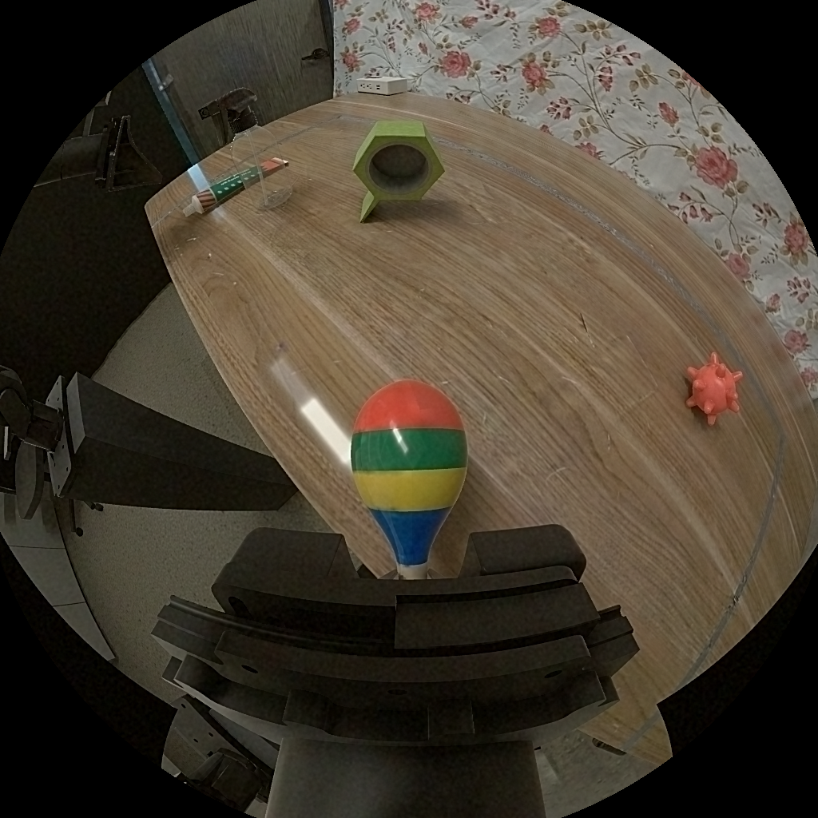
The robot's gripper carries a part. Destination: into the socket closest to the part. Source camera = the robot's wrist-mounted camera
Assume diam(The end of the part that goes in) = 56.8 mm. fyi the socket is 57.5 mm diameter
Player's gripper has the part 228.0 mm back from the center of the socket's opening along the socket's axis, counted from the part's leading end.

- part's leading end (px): [407, 381]
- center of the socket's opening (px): [398, 169]
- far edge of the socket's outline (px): [399, 192]
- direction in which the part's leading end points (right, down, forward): [-0.03, -0.98, 0.18]
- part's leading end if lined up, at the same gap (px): [401, 384]
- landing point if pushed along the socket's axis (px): [402, 165]

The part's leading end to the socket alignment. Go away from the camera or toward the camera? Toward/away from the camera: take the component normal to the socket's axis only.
away

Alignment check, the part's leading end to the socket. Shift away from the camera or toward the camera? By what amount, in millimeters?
4.7 mm away

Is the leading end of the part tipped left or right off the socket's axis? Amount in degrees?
0°

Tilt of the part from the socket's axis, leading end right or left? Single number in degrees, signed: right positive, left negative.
0

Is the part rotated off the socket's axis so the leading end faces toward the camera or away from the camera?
toward

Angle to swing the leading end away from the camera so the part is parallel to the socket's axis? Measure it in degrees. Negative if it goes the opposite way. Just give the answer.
+7
